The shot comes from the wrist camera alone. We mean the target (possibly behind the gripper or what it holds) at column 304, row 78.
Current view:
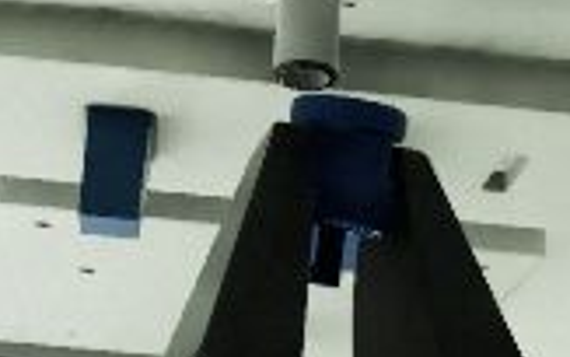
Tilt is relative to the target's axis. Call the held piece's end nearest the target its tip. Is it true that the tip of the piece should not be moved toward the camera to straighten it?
Yes
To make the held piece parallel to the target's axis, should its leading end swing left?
yes
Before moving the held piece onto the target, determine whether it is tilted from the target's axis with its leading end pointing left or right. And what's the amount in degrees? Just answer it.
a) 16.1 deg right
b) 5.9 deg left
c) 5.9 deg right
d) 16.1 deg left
c
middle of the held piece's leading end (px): (350, 106)
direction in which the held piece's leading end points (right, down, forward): [0.16, -0.96, 0.24]
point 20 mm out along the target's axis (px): (295, 229)
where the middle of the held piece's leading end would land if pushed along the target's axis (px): (351, 81)
